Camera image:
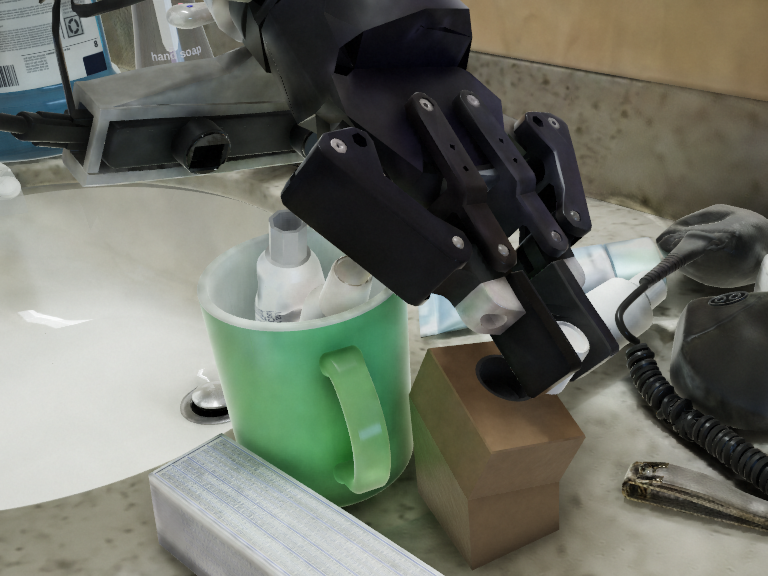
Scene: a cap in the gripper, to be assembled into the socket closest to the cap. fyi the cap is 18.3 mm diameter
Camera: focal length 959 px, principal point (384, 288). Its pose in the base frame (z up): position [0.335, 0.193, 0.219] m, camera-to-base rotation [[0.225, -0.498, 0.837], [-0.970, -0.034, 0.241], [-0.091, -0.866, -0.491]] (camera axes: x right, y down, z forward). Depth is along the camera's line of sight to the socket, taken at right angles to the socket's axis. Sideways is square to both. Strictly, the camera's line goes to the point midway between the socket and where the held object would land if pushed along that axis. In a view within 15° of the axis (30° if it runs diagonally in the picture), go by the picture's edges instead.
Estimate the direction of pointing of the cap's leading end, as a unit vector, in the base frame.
[0.04, 0.52, -0.86]
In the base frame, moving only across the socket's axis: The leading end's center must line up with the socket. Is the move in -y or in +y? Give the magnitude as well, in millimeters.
9.3 mm +y
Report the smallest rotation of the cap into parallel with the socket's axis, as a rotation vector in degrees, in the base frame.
[-9, -1, -1]
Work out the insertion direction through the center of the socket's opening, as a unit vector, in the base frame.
[0.08, 0.38, -0.92]
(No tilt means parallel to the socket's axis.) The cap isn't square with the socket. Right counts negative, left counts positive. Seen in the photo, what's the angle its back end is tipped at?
-8°
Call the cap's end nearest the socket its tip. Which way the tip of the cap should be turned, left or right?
It should be turned to the right.
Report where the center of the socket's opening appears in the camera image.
(506, 377)
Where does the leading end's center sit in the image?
(540, 375)
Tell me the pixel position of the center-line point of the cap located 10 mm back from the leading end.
(555, 355)
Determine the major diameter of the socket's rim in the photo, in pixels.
59
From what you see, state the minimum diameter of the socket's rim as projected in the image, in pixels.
37
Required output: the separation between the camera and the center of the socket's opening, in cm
33.5 cm
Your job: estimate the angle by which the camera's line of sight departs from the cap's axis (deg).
56
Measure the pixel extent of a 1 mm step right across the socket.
2.9
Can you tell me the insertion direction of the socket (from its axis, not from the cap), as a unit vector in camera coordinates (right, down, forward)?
[-0.27, 0.75, 0.61]
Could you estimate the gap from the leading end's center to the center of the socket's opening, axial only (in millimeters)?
5.9
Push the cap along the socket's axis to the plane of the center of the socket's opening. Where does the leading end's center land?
(534, 386)
